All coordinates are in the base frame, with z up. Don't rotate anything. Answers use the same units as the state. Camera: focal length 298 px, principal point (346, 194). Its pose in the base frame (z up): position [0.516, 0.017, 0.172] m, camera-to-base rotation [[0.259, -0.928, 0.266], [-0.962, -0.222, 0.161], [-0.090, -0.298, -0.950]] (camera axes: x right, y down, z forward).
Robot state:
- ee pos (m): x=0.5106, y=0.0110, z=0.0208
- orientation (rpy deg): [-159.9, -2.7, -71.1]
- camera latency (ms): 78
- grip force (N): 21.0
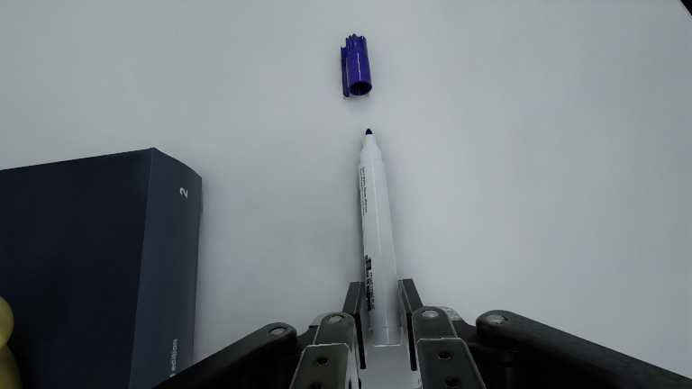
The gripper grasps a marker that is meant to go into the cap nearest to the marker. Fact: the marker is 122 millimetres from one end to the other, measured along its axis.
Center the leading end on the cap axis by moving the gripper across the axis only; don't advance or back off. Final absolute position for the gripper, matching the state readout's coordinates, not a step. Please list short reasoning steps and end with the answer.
Now at x=0.5106, y=0.0110, z=0.0208
Move by x=-0.0009, y=0.0026, z=0.0033
x: 0.5106 - 0.0009 = 0.5097
y: 0.0110 + 0.0026 = 0.0136
z: 0.0208 + 0.0033 = 0.0241
=> x=0.5097, y=0.0136, z=0.0241

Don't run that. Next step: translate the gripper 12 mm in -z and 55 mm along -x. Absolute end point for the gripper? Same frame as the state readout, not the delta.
x=0.4556, y=0.0110, z=0.0088
